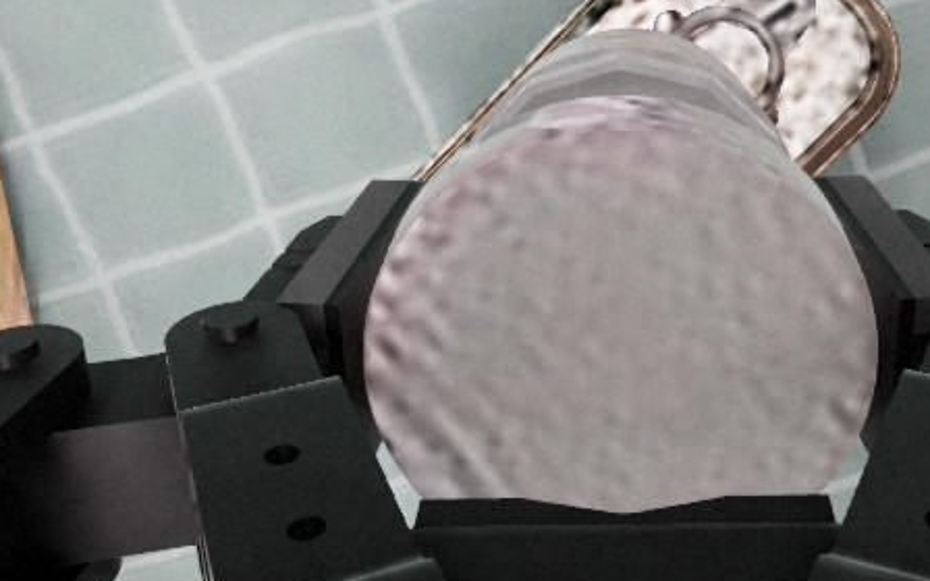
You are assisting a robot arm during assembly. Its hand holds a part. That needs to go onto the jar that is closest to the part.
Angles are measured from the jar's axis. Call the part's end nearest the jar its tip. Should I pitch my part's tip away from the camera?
Yes.

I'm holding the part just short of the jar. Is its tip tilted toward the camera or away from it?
Toward the camera.

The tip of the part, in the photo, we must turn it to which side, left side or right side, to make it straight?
right

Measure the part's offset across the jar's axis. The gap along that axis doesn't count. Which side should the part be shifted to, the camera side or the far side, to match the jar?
The camera side, 2 mm.

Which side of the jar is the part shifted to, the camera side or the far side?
The far side, 2 mm.

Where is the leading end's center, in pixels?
[620, 322]

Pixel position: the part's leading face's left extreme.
[379, 311]

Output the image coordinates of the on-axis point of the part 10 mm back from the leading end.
[621, 367]

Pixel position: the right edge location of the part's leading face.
[857, 334]

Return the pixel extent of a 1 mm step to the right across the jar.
7.4

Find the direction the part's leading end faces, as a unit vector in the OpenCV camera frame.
[-0.01, -0.34, 0.94]

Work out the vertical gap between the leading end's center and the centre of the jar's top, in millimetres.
27

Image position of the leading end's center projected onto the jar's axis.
[620, 305]

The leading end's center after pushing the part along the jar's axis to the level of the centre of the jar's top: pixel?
[624, 252]

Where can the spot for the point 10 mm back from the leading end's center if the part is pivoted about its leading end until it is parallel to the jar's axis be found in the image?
[618, 355]
